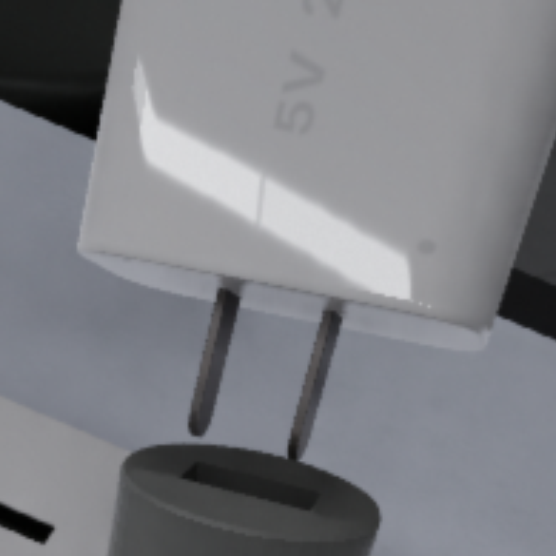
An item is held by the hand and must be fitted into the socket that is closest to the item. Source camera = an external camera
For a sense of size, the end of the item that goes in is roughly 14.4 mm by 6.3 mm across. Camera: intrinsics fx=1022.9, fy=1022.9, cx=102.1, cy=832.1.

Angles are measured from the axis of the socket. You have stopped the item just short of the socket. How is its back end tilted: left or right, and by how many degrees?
Right, 2°
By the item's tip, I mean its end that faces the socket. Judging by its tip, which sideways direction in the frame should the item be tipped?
Right
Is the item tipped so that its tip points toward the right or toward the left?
Its tip points toward the left.
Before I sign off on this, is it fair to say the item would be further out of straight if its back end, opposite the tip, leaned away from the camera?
Yes
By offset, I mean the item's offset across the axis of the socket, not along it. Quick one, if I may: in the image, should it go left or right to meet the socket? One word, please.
right
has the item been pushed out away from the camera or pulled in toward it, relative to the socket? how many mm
pushed out away from the camera, 4 mm
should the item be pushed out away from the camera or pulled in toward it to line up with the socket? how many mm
pulled in toward the camera, 4 mm
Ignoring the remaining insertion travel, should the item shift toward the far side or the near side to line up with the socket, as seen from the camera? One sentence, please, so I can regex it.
It should shift toward the near side.
